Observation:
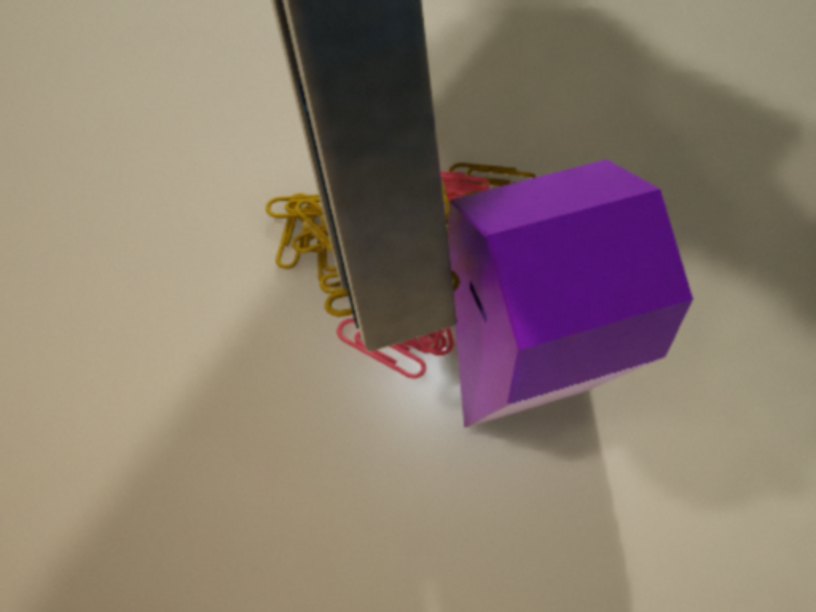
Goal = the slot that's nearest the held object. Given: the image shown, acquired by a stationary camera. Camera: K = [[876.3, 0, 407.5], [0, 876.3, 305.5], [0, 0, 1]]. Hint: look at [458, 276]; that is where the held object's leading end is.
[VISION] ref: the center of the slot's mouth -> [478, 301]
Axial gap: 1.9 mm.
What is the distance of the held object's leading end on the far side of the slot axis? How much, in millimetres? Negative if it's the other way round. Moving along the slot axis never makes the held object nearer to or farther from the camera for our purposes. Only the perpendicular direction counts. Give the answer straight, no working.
3
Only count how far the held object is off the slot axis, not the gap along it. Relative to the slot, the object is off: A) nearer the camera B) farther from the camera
B
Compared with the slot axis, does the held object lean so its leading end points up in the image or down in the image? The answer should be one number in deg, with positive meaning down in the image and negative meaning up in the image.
1
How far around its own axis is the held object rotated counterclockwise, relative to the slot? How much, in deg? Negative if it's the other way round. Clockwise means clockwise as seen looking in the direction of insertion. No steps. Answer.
11
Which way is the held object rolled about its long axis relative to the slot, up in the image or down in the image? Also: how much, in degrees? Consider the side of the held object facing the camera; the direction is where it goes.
11° up
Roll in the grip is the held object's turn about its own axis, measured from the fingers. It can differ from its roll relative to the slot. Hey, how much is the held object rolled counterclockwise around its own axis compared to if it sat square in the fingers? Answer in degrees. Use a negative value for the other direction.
-2
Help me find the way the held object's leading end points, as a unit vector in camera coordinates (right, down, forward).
[0.95, -0.24, 0.18]
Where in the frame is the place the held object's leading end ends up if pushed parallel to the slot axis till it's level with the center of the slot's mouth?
[467, 274]
